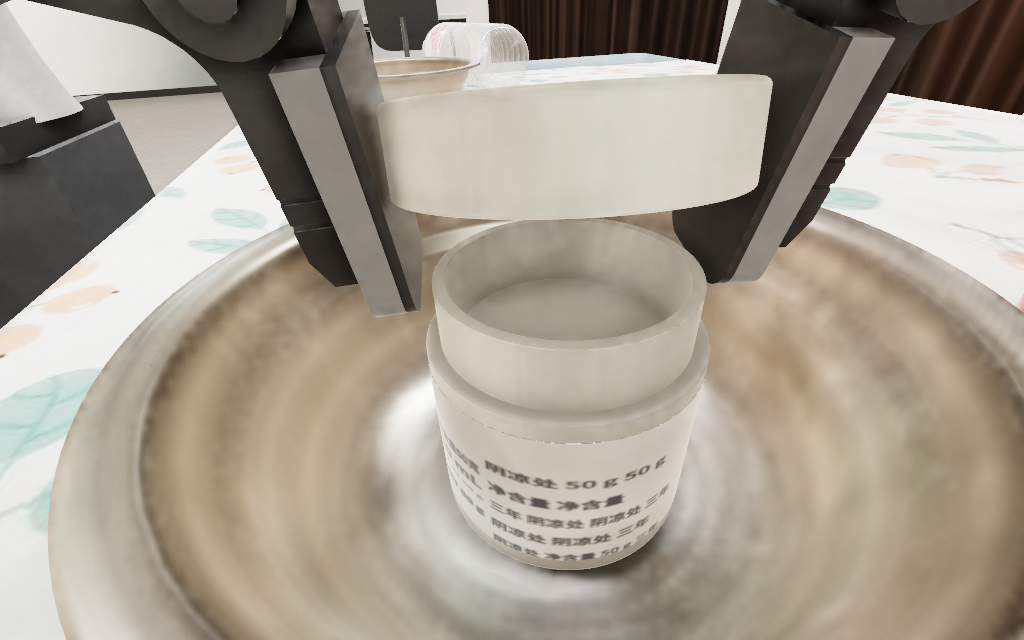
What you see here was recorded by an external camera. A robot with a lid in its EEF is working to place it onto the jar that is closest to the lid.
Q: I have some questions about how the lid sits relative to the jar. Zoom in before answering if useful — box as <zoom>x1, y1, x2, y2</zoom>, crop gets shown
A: <zoom>330, 0, 900, 570</zoom>
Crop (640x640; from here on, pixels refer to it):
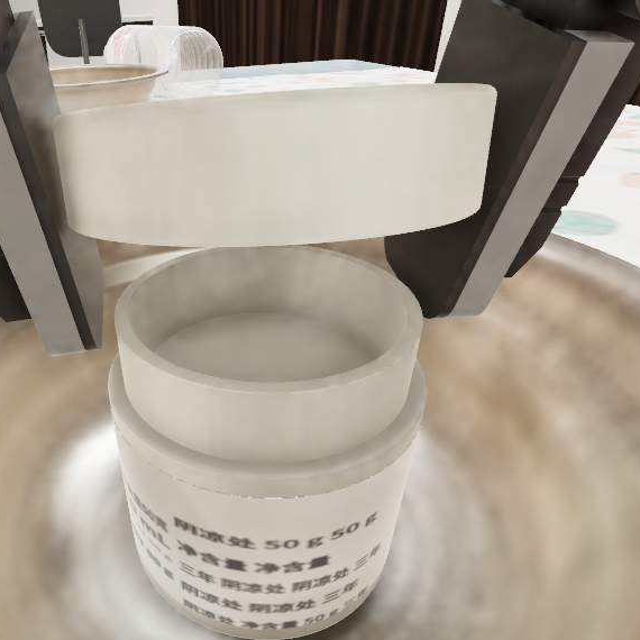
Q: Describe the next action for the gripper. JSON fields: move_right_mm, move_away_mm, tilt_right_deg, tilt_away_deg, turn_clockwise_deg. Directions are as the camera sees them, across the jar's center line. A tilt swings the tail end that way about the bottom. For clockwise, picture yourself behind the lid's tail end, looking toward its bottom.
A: {"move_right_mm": 0.2, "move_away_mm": -1.8, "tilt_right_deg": 2, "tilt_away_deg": -11, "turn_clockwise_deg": 0}
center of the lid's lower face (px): (264, 207)
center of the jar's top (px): (264, 300)
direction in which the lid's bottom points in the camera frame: [0.06, 0.92, 0.40]
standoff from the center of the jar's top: 12.9 mm
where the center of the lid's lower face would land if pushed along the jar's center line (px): (262, 294)
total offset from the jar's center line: 1.8 mm
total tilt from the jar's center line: 11 degrees
